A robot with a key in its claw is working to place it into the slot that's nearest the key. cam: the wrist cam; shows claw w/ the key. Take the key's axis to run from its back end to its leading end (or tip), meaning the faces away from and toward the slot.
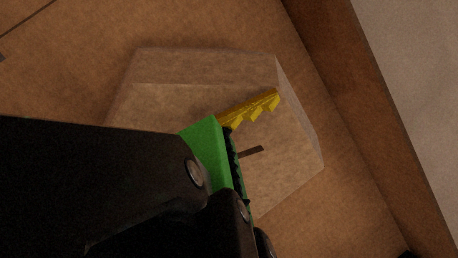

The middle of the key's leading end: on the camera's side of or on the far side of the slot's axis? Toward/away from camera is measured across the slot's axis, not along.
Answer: Camera's side
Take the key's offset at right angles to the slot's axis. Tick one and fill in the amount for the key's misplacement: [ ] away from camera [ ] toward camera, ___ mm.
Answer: Toward camera, 31 mm
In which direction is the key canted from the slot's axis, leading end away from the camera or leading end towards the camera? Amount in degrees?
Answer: 11° away
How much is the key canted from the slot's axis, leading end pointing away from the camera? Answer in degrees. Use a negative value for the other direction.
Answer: +11
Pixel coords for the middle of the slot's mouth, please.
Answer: (208, 166)
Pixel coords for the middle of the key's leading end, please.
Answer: (211, 120)
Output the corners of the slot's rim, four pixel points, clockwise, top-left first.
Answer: (157, 180), (260, 144), (264, 150), (162, 185)
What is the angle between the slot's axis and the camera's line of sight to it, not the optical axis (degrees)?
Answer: 52
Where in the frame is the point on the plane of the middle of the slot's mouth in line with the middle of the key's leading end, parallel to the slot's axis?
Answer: (212, 112)
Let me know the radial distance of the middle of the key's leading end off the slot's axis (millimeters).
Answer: 31
